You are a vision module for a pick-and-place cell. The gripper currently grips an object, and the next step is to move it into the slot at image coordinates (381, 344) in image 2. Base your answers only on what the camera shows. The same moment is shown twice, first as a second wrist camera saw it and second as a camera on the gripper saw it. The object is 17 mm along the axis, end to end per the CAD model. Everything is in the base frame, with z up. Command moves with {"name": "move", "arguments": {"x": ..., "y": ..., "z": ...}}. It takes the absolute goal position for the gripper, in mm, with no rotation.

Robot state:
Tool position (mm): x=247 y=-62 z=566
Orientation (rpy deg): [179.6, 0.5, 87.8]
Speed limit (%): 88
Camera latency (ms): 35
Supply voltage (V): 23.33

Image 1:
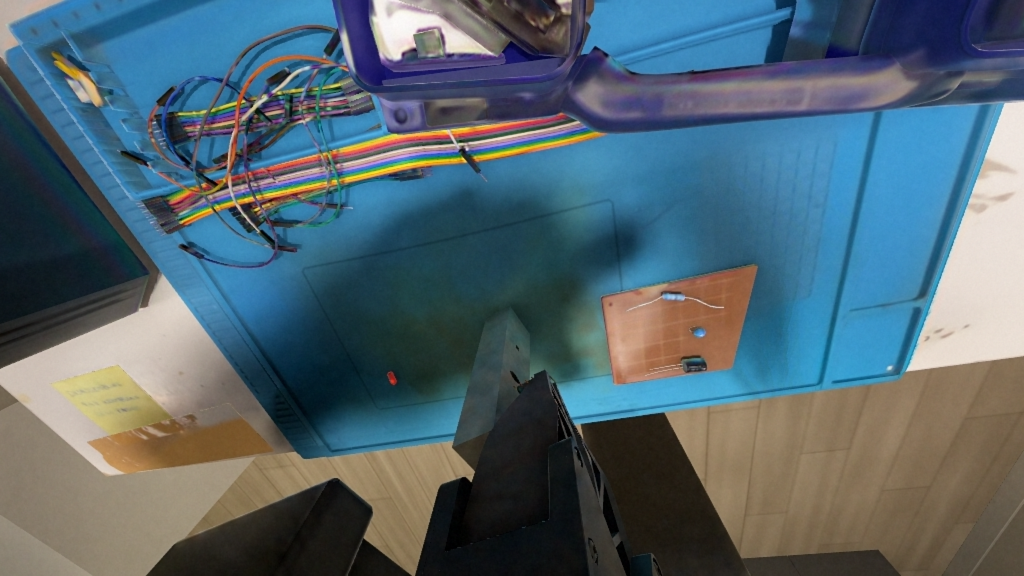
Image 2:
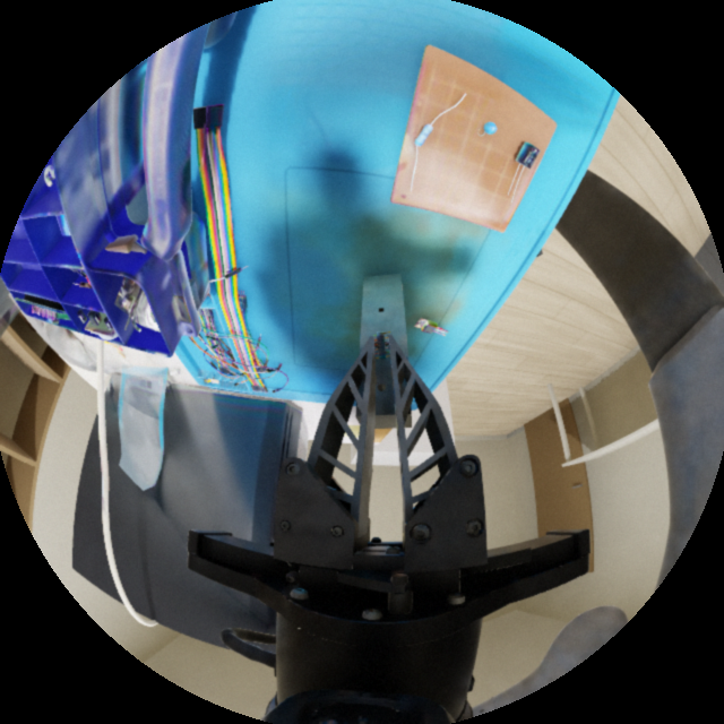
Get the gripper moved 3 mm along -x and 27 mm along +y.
{"name": "move", "arguments": {"x": 244, "y": -35, "z": 566}}
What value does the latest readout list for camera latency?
35 ms
